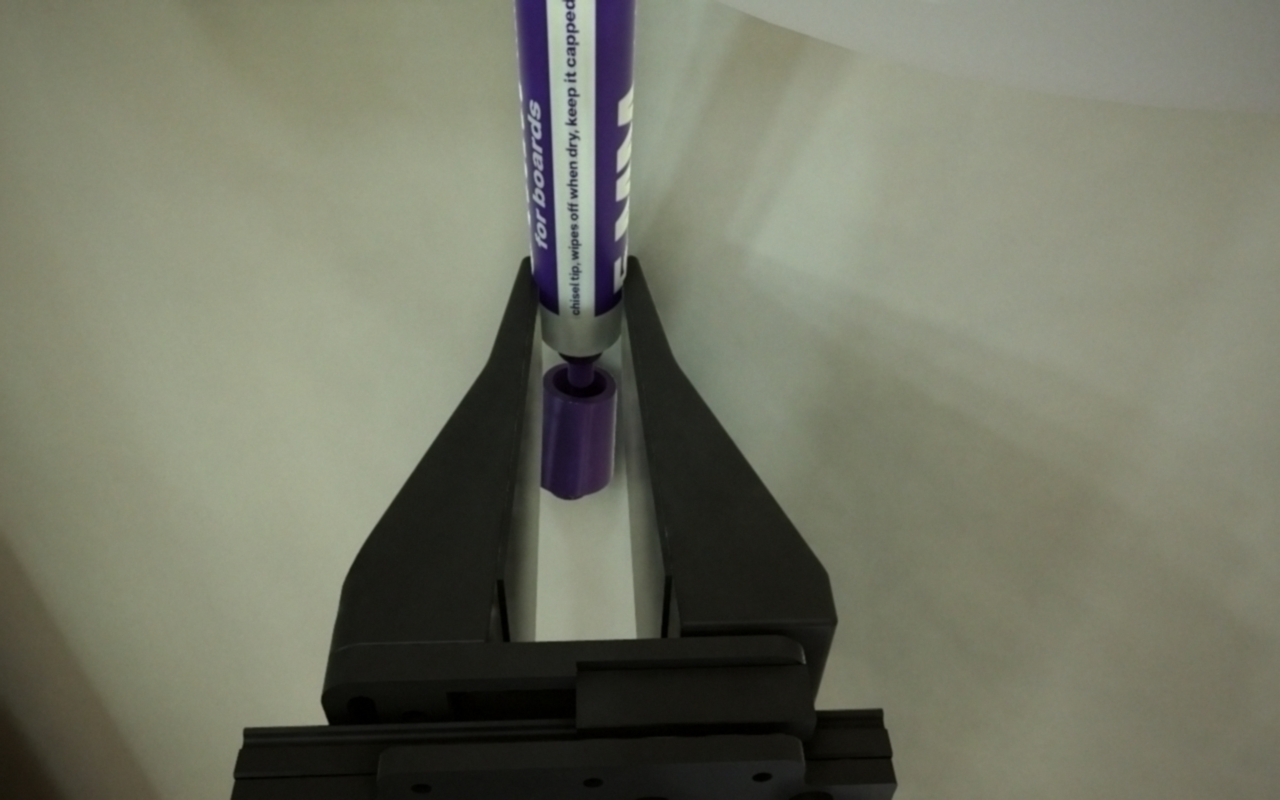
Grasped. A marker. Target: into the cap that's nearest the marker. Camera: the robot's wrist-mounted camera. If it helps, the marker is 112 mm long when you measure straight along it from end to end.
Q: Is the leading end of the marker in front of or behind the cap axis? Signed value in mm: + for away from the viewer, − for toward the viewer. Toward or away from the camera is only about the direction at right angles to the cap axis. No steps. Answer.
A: -2.3
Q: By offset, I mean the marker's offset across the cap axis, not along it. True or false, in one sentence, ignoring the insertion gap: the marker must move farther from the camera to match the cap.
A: True, it must move farther from the camera.
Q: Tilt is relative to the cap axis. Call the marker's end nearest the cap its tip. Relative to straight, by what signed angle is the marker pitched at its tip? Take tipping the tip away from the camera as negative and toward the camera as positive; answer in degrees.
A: -20°
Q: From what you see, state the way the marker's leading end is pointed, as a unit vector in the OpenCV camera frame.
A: [-0.04, 0.58, 0.82]
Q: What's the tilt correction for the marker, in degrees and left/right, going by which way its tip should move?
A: 4° left
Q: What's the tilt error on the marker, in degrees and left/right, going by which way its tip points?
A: 4° right
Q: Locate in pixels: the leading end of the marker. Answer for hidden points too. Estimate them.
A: (581, 383)
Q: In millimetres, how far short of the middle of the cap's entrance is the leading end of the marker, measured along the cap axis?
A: 1.2 mm
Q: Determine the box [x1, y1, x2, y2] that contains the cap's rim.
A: [552, 366, 606, 397]
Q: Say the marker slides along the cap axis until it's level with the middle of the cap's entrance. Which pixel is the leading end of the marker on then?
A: (580, 388)
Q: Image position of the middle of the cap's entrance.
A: (579, 381)
